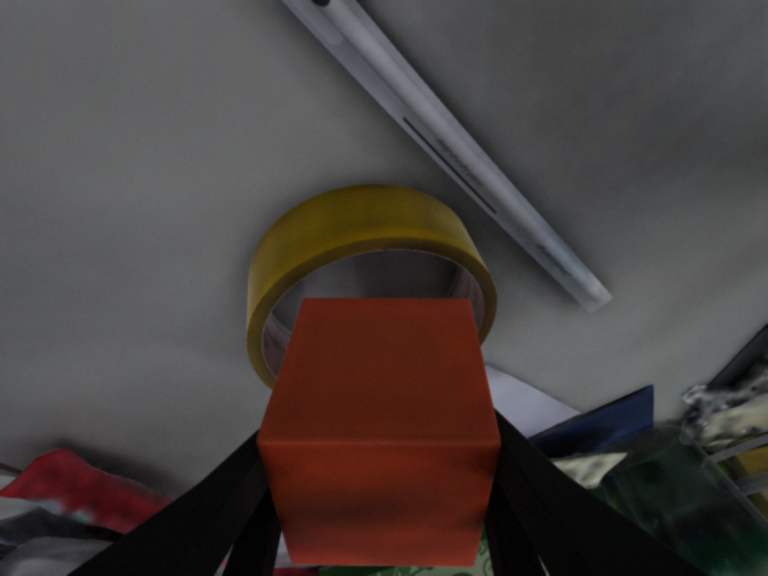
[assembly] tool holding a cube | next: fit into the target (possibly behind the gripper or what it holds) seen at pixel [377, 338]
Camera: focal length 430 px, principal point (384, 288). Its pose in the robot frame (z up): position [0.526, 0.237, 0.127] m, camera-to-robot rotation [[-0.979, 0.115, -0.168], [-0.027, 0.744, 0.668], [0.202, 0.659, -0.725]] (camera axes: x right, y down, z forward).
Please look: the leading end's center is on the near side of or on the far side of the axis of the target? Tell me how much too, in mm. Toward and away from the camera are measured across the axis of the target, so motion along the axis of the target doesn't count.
3.5 mm to the near side
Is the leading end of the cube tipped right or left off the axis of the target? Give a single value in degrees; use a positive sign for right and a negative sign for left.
+10.8
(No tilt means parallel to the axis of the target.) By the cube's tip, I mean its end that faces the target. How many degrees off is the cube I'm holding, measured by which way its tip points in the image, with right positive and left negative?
10.8°
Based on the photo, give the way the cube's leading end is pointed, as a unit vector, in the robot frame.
[-0.22, 0.14, -0.97]
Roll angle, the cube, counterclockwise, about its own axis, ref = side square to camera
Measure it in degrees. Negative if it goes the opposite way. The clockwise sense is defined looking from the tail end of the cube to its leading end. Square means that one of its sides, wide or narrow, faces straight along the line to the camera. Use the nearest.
+0.8
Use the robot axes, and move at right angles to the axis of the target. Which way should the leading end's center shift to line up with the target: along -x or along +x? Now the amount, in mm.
0.2 mm +x
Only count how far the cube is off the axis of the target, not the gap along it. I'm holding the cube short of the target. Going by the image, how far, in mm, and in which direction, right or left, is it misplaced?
0.9 mm, right
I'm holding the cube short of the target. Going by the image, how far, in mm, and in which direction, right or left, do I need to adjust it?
0.9 mm, left
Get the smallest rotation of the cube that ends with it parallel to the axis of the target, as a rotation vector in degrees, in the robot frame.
[-8, -13, 0]
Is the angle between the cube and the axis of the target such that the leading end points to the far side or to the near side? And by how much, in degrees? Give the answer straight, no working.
10.7° to the far side
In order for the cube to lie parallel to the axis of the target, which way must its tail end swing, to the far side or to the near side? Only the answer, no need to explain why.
Far side
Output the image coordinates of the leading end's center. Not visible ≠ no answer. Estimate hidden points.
(386, 361)
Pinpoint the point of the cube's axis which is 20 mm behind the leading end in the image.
(385, 410)
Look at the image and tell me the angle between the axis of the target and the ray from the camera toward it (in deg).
49.7
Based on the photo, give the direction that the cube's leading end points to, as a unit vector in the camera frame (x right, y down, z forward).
[0.01, -0.55, 0.83]
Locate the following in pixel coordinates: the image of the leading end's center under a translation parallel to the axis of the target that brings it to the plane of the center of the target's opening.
(378, 331)
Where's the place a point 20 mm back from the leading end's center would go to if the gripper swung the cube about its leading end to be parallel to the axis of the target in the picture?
(400, 415)
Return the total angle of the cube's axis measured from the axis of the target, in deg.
15.1
